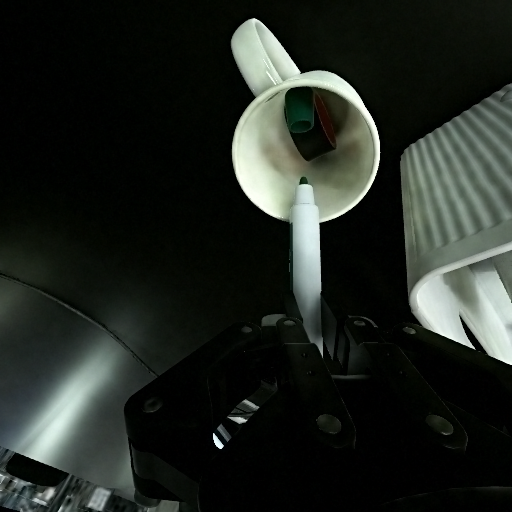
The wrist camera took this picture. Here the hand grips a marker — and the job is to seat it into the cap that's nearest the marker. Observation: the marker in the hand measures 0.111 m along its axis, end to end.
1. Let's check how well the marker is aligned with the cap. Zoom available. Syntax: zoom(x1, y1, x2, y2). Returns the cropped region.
zoom(230, 70, 410, 250)
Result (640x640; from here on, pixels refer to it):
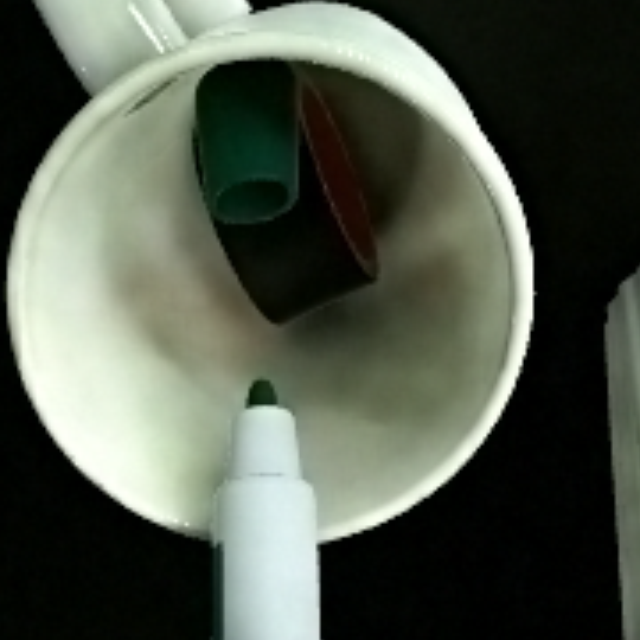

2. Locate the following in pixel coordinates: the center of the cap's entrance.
(252, 201)

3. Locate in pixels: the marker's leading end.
(261, 382)

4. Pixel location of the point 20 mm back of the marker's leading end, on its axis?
(263, 487)

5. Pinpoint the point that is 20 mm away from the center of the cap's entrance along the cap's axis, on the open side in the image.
(255, 304)

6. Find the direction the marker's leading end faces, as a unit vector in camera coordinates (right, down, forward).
[0.02, -0.98, 0.22]

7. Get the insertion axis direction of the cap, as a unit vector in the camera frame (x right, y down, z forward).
[-0.01, -0.99, 0.13]

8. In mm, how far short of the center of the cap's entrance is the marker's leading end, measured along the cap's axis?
35.1 mm

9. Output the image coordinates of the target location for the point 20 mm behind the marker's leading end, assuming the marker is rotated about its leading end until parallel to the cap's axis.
(264, 491)

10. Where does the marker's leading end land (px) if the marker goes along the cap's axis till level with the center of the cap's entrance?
(255, 198)

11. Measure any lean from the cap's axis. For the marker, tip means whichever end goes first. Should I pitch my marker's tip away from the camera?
No.

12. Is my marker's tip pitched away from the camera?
Yes.
